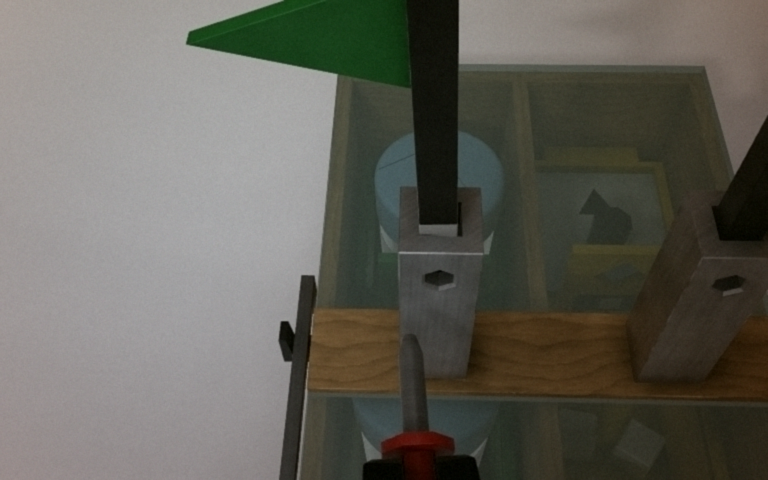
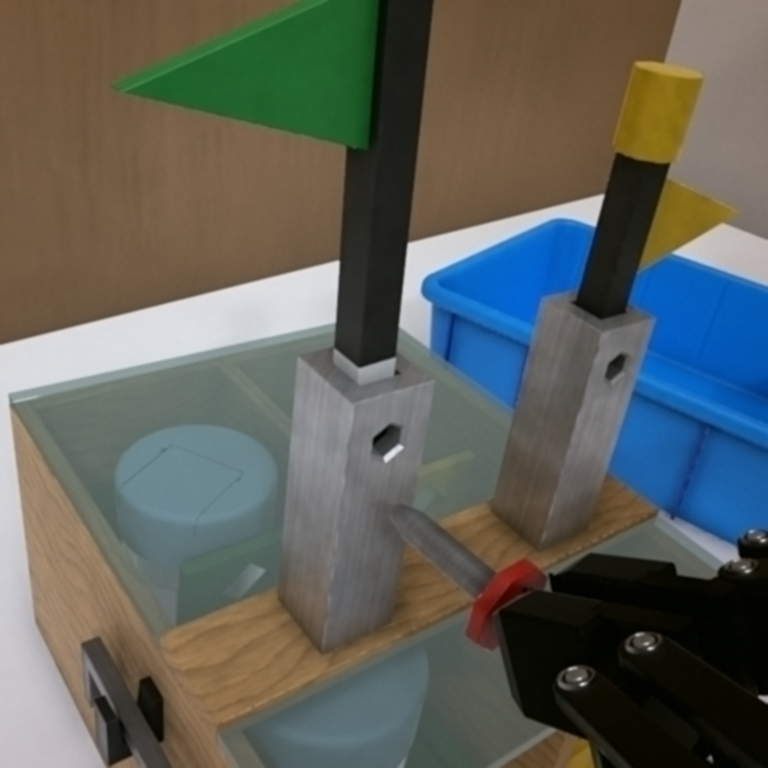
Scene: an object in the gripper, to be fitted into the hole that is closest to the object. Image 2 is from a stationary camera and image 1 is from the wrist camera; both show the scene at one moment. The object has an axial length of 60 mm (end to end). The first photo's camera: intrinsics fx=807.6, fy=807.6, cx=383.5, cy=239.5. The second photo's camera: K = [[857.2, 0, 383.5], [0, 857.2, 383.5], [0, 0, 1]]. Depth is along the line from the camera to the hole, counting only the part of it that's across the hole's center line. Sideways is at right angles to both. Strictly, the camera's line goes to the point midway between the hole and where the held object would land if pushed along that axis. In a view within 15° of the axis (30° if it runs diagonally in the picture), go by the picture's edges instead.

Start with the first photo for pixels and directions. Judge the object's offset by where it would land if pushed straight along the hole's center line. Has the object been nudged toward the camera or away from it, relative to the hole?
Away from it
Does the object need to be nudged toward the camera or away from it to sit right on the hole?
Toward it
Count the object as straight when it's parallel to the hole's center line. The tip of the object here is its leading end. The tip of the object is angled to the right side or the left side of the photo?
It is angled to the left side.
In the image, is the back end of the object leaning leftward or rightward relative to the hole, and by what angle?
Rightward, 5°
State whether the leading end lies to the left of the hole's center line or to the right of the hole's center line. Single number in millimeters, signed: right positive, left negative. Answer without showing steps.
-7.2
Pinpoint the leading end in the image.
(409, 336)
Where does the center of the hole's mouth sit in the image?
(439, 280)
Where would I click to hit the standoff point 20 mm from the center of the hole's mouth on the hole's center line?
(439, 354)
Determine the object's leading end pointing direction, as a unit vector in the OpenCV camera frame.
[-0.05, -0.83, 0.56]
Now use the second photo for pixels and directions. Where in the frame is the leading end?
(395, 509)
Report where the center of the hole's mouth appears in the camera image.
(388, 442)
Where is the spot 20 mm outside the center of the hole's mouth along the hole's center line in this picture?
(452, 499)
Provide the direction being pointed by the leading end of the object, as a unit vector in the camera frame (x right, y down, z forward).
[-0.65, -0.47, 0.60]
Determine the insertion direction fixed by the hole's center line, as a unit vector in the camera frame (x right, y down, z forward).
[-0.59, -0.48, 0.65]
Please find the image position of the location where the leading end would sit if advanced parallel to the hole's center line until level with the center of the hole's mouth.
(356, 472)
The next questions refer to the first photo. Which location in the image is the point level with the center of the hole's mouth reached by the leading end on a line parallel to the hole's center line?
(410, 290)
